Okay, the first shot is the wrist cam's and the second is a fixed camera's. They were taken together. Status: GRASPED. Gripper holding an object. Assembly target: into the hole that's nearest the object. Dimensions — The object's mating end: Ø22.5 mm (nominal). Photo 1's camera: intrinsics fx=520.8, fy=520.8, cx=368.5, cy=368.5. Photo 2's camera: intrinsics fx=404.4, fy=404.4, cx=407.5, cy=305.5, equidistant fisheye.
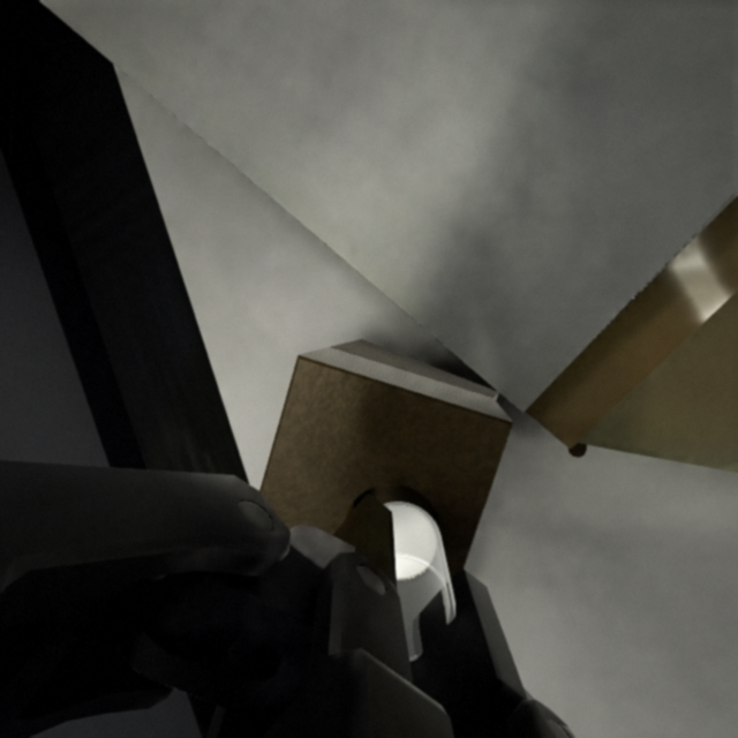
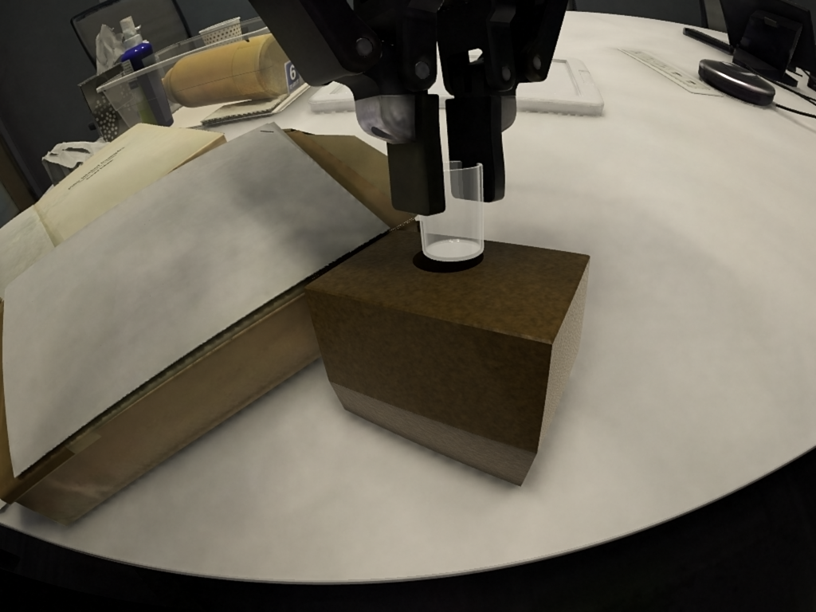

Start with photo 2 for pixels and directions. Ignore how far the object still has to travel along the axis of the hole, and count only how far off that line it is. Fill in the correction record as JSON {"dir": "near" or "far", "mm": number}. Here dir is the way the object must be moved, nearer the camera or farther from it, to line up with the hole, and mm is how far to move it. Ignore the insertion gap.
{"dir": "near", "mm": 1.3}

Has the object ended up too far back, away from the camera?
Yes

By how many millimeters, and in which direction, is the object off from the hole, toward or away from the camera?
1.3 mm away from the camera

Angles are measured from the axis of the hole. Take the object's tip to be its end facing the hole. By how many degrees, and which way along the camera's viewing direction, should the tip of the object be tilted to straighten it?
3° away from the camera

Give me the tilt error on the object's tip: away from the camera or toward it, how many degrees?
Toward the camera, 3°

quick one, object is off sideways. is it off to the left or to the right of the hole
to the right
